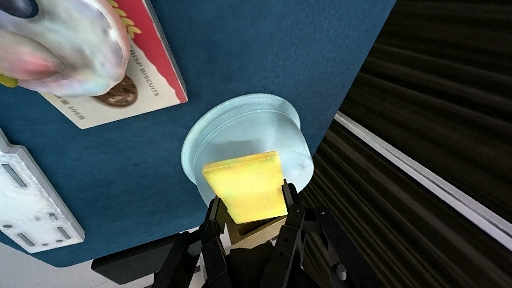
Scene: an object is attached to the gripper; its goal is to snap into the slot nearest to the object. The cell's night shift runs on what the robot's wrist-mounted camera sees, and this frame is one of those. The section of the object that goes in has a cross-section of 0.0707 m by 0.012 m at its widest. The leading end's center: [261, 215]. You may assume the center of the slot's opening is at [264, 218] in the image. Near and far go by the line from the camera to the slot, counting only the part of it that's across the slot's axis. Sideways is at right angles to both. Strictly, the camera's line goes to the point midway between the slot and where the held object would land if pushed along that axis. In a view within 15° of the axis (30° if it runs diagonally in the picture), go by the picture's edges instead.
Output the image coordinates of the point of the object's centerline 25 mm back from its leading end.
[257, 205]
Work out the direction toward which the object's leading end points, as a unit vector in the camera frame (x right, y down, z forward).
[0.21, 0.75, 0.62]
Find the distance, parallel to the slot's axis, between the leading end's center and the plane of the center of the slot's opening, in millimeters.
Unclear from this far: about 0 to 10 mm. A closer look would settle it.
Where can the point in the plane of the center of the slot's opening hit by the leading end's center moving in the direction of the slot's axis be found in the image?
[262, 216]
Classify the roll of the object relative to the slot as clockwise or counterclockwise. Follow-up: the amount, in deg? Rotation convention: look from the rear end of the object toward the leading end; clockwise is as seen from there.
16 degrees clockwise
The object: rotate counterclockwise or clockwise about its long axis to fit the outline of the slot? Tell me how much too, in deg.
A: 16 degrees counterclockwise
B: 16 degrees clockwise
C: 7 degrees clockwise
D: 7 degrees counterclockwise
A
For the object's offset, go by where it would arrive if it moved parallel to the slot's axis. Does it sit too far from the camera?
Yes.
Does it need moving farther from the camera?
No.
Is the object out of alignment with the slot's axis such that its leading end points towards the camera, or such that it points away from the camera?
towards
